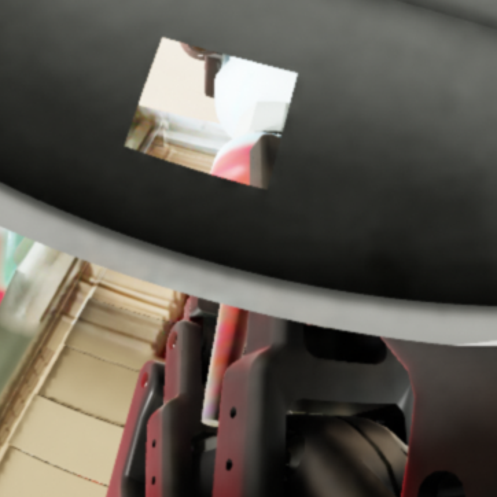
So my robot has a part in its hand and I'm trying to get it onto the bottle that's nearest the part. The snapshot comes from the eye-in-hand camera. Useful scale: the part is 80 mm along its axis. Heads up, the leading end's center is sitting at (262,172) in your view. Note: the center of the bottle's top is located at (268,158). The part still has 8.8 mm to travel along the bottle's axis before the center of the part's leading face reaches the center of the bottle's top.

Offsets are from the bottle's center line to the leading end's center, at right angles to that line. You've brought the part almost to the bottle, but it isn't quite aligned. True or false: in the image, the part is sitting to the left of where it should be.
True

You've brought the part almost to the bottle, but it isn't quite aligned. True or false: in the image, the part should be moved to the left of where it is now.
False

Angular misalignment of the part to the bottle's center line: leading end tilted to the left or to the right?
Left

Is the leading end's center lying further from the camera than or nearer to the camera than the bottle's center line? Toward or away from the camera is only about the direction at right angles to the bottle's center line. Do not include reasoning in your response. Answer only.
Nearer

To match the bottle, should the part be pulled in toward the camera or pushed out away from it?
Pushed out

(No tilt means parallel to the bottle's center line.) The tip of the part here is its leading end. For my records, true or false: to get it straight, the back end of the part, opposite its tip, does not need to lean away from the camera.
False

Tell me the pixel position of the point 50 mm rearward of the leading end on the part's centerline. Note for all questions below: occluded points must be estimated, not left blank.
(237,305)

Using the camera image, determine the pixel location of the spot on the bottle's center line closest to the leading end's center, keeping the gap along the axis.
(263,177)

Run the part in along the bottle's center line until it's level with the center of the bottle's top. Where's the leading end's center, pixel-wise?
(266,153)

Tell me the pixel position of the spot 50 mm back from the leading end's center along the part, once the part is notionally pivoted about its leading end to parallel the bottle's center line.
(228,316)
